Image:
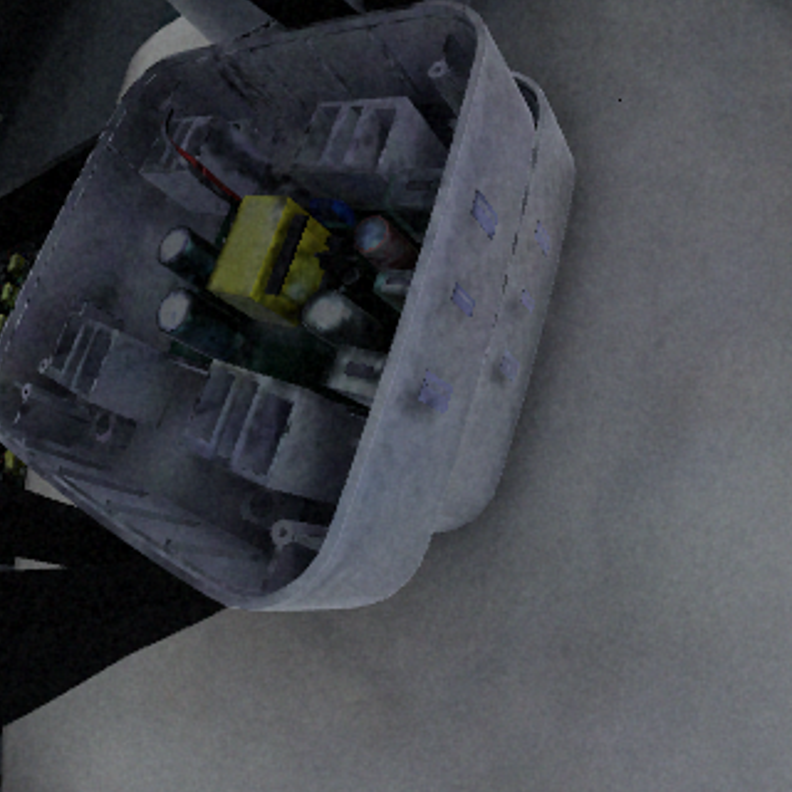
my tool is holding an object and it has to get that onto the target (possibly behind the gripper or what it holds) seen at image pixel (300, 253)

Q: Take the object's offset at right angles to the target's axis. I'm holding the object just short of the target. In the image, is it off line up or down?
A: down
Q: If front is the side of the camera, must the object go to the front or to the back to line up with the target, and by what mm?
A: To the back, 8.8 mm.
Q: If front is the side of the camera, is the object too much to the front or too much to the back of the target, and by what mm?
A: Too much to the front, 8.8 mm.
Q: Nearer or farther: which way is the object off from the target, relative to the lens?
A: Nearer
